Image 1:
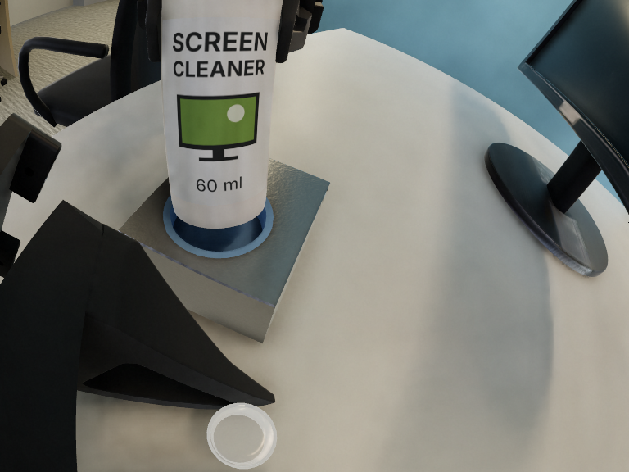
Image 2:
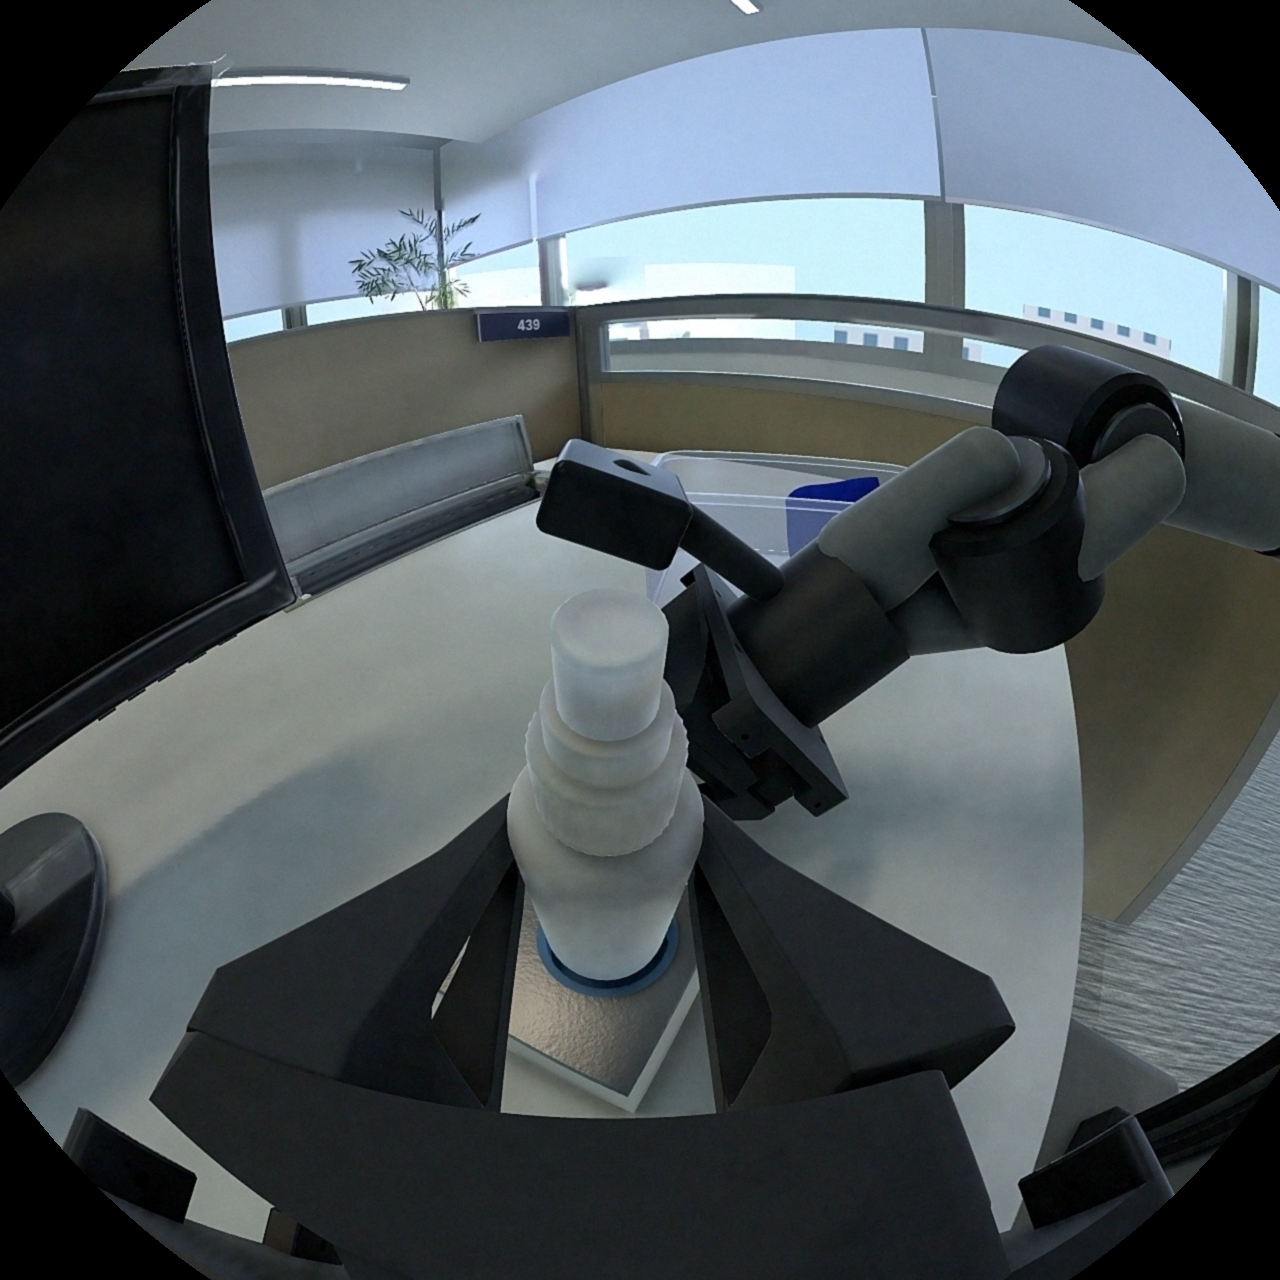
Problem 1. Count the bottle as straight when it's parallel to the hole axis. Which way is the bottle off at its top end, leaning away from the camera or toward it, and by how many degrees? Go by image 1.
Away from the camera, 13°

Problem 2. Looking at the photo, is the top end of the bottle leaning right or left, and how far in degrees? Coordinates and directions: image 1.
Left, 5°

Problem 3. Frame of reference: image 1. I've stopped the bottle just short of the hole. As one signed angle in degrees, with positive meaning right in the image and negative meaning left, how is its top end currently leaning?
-5°
